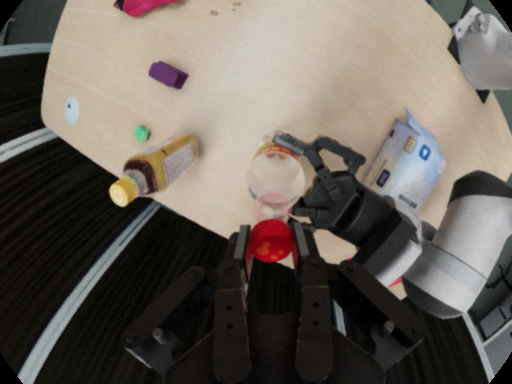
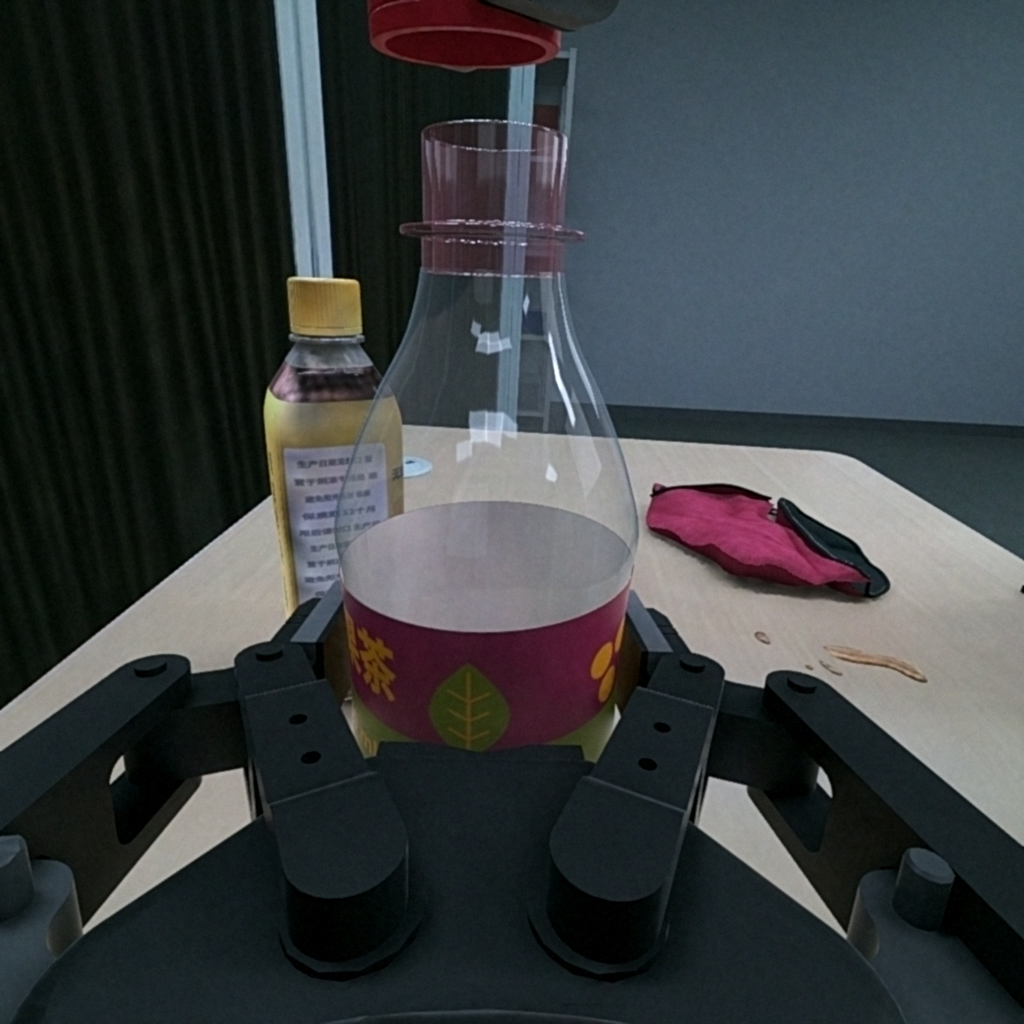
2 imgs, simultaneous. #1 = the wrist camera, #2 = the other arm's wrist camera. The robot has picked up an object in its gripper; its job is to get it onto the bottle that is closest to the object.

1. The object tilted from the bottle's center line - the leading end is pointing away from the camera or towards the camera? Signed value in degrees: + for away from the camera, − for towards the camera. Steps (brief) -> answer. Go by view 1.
If it were straight, the object would be seen about 39° from end-on
It's seen about 43° from end-on
Its back end leans 43 - 39 = 4° away from the camera, so its leading end points towards the camera
So: -4

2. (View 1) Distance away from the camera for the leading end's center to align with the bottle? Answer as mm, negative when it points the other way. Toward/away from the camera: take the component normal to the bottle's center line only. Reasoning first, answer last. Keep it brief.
View 1: leading end at [270, 234], bottle at [271, 219]
View 2: leading end at [466, 50], bottle at [495, 136]
Let g be the gap along the axis, d the offset away from view 1's camera, and s the offset to the right in view 1
s ≈ 0.4 mm
In view 1 it looks 10.8 mm out along the axis: 0.57 g + 0.82 d = 10.8
In view 2 it looks 11.1 mm out along the axis: 0.98 g + 0.07 d + 0.17 s = 11.1
Solving: g = 10.9 mm, d = 5.6 mm
So: -5.6
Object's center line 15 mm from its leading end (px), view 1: [271, 249]
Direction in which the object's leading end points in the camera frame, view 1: [0.02, -0.51, 0.86]
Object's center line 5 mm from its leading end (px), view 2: [465, 9]
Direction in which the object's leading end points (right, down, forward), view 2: [-0.03, 0.88, 0.48]
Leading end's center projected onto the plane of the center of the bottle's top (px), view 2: [465, 131]
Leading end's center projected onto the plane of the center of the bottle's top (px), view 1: [271, 225]
